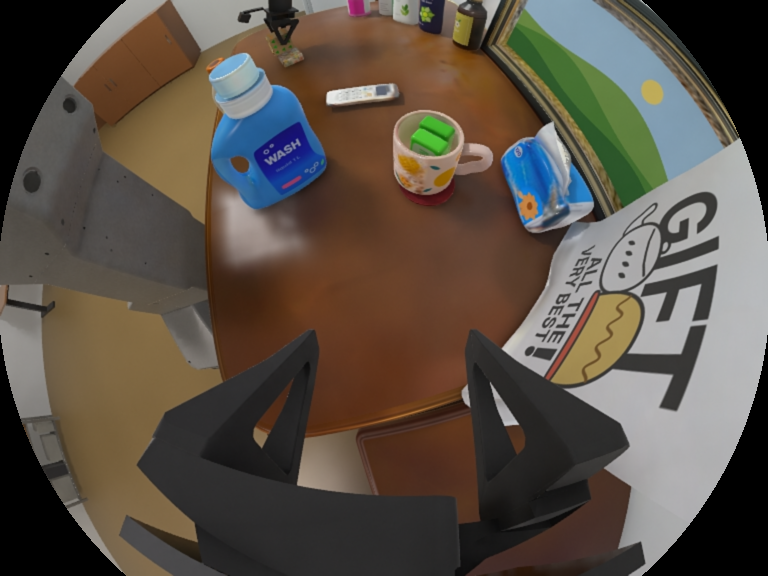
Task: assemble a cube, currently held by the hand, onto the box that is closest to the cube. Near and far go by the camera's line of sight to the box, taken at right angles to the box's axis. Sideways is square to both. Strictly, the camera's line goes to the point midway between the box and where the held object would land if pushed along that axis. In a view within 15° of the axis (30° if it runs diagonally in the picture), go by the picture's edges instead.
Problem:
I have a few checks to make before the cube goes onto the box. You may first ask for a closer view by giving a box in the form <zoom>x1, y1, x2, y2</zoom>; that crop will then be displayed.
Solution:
<zoom>230, 0, 330, 100</zoom>
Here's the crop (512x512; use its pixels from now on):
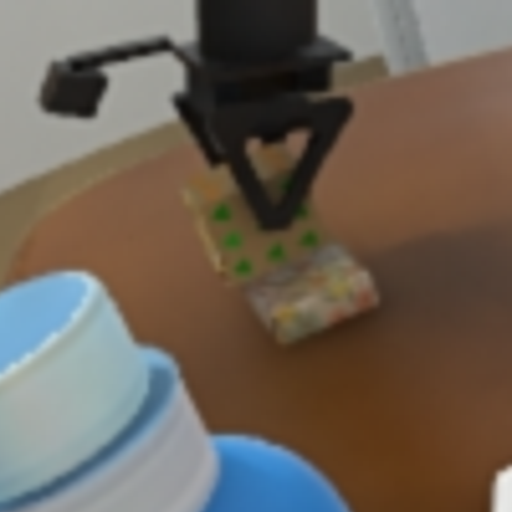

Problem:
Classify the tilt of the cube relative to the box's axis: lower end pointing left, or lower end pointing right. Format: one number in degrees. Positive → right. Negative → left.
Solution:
0.0

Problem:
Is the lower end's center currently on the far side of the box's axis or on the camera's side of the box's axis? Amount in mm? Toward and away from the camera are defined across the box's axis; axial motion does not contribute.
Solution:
Unclear from this view: probably between 4.0 mm to the far side and 34.0 mm to the far side. A closer look or another angle would help.

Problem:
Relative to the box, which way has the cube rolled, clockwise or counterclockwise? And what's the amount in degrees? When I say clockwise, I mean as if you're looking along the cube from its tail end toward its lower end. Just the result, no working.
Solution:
0.5 degrees clockwise

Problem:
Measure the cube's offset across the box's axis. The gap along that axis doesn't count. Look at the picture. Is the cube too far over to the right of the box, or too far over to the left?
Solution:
left

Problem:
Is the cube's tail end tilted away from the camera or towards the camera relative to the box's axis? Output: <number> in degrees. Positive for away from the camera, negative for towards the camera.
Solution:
1.9

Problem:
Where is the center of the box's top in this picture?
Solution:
(293, 263)

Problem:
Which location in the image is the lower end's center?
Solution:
(269, 252)

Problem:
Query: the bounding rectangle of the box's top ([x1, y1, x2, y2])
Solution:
[223, 215, 370, 317]

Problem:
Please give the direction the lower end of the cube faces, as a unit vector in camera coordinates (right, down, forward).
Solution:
[0.05, 0.20, 0.98]

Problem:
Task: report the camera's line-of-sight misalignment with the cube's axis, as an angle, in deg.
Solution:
67.5

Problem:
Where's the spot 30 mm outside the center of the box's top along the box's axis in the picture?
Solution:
(277, 219)
